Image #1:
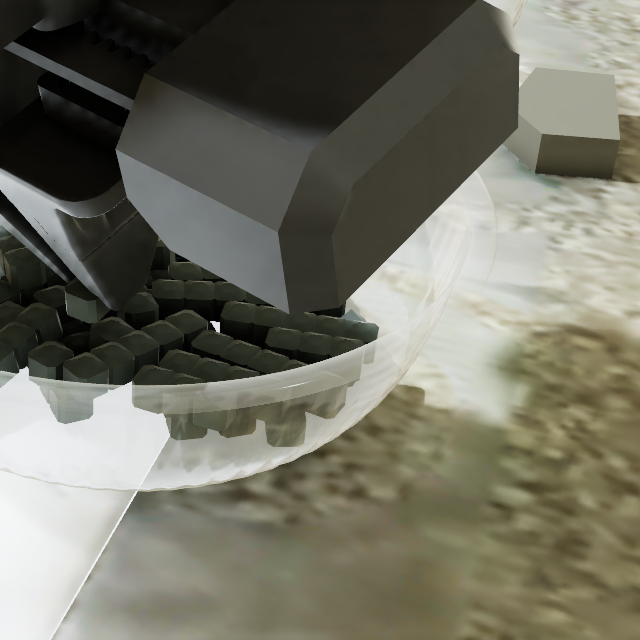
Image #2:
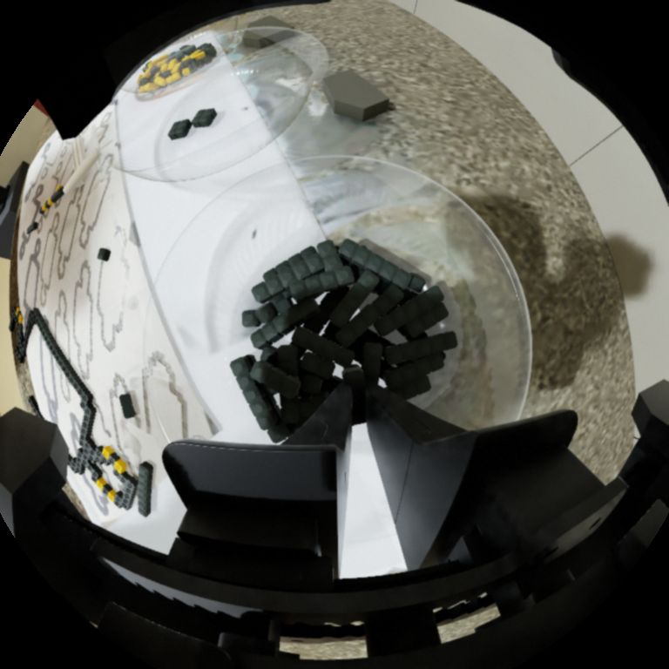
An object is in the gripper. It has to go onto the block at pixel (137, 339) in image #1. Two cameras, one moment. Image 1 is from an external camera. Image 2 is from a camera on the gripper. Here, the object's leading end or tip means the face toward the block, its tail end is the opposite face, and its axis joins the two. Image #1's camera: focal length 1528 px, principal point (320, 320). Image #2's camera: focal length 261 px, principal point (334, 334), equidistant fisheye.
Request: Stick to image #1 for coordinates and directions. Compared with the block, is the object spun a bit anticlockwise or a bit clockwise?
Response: anticlockwise
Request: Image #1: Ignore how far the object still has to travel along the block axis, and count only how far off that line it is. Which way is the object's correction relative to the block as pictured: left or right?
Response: Right
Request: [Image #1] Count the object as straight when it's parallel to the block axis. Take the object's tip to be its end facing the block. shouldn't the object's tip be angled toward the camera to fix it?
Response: yes
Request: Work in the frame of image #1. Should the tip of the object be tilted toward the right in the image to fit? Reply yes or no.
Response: no
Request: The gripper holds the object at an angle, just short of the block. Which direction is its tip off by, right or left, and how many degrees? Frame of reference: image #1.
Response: Right, 3 degrees
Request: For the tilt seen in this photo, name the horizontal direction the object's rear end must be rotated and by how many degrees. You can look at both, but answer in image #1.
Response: Right, 3°
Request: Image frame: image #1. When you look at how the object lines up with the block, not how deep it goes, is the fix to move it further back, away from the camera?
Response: No
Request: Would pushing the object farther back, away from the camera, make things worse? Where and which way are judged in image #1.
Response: Yes
